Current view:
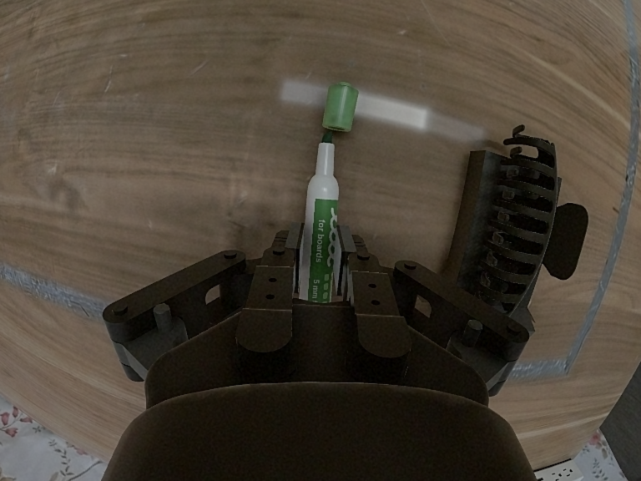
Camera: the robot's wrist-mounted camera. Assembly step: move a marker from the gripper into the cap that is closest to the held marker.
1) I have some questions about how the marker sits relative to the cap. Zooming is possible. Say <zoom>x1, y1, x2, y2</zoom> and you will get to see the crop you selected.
<zoom>290, 100, 390, 200</zoom>
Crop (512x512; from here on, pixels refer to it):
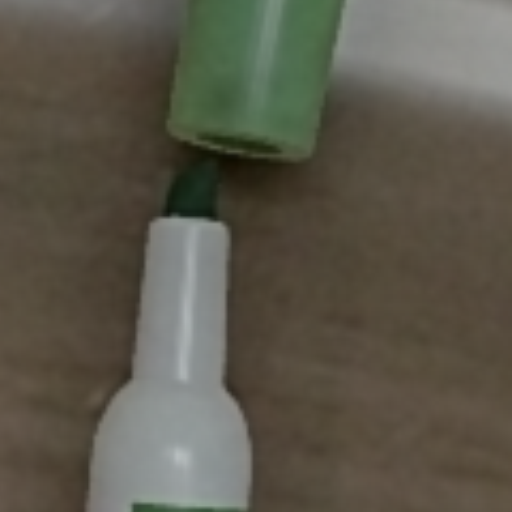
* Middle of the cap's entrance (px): [239, 144]
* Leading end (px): [202, 160]
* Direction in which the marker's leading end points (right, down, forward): [0.07, -0.98, -0.17]
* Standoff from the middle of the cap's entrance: 3.7 mm
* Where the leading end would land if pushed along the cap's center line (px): [208, 125]
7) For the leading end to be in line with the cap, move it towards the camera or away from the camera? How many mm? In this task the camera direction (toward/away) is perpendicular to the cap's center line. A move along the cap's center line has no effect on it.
Hard to tell from this view: probably between 2.0 mm away and 16.0 mm away. A closer look or another angle would help.
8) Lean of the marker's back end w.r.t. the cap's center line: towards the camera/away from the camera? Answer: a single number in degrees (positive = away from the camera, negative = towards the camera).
-4
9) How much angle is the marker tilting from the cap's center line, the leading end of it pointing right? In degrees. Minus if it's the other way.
-6
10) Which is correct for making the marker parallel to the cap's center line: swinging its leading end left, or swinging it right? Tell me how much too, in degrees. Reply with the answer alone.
6 degrees right
